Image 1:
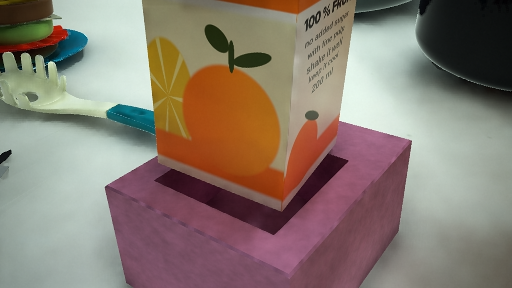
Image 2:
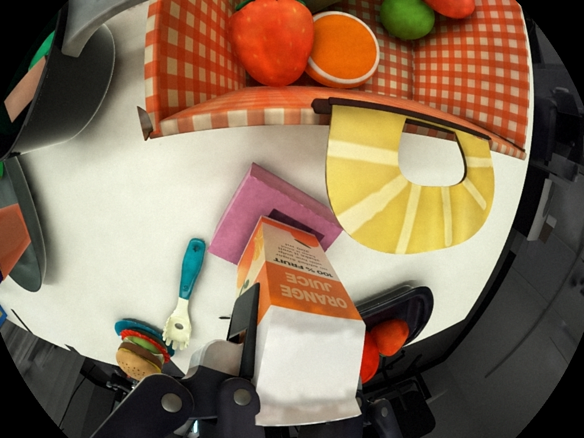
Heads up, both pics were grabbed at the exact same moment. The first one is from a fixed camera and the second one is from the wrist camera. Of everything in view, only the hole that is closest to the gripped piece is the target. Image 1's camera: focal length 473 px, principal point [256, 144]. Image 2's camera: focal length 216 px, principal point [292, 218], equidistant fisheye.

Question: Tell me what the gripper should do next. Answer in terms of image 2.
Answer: Tilt the gripped piece's tail end 3.2° left and 3.6° away from the camera, pivoting on its leading end. Roll it 6.6° clockwise, as seen from its tail end. Shift the gripped piece 5.0 mm right. Then slide it straight in.
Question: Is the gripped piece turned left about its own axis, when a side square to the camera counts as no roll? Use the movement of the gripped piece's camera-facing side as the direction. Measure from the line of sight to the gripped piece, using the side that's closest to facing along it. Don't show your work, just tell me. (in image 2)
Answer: no
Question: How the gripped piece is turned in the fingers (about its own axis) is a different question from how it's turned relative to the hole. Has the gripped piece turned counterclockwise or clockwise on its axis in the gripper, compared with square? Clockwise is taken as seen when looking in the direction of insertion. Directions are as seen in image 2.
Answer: counterclockwise
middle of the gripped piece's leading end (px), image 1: [251, 152]
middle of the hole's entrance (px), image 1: [253, 170]
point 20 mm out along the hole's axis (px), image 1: [251, 106]
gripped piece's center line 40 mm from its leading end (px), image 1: [256, 18]
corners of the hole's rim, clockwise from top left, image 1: [151, 180], [240, 125], [351, 160], [273, 235]
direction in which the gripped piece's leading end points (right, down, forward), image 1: [-0.03, 0.84, 0.54]
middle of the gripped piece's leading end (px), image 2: [275, 250]
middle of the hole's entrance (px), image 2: [282, 246]
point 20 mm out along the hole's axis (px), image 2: [285, 265]
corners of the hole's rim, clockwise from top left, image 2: [273, 207], [324, 235], [290, 277], [241, 255]
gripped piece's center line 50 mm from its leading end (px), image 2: [287, 304]
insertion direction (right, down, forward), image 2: [-0.12, -0.45, 0.89]
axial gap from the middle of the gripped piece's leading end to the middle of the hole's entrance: 3.0 mm
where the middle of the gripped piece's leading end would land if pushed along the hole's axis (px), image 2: [275, 247]
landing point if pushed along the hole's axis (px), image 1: [251, 161]
